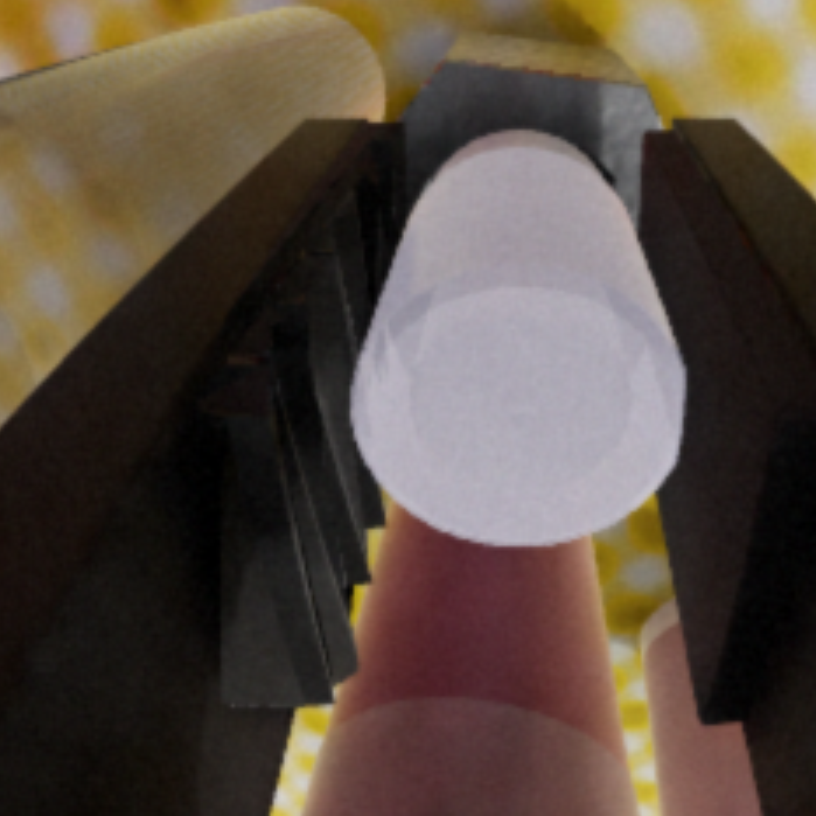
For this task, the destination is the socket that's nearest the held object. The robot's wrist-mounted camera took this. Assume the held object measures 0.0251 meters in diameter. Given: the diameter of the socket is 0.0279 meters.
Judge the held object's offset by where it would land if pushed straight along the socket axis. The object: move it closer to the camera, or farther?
Farther
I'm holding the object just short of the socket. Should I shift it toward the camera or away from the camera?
I should shift it away from the camera.
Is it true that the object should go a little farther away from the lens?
Yes
